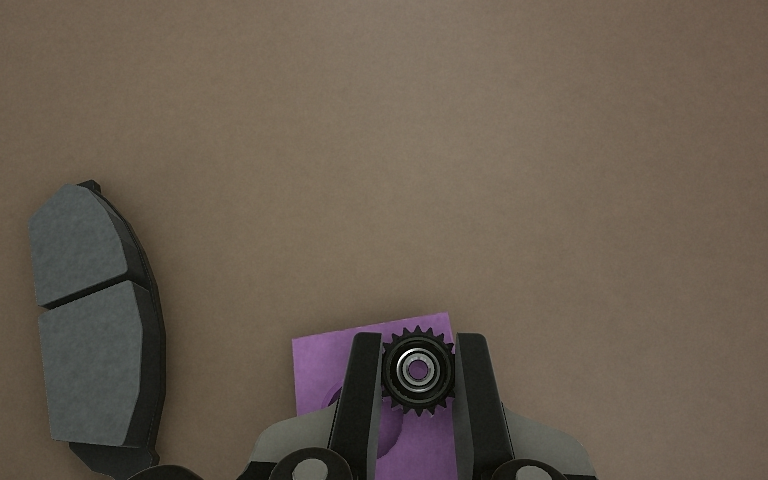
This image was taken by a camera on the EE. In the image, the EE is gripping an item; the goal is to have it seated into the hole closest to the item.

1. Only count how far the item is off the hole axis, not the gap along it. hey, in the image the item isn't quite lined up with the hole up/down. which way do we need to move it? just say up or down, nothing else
down
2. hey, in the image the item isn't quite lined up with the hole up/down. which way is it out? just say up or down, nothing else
up
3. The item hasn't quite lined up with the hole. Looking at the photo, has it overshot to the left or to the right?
It has overshot to the right.
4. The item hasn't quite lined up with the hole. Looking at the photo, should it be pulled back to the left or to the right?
It should be pulled back to the left.
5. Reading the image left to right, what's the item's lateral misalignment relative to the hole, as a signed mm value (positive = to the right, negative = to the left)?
+15 mm
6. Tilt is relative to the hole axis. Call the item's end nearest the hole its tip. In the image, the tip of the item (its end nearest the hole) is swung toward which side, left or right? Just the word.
left
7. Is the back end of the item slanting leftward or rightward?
It slants rightward.
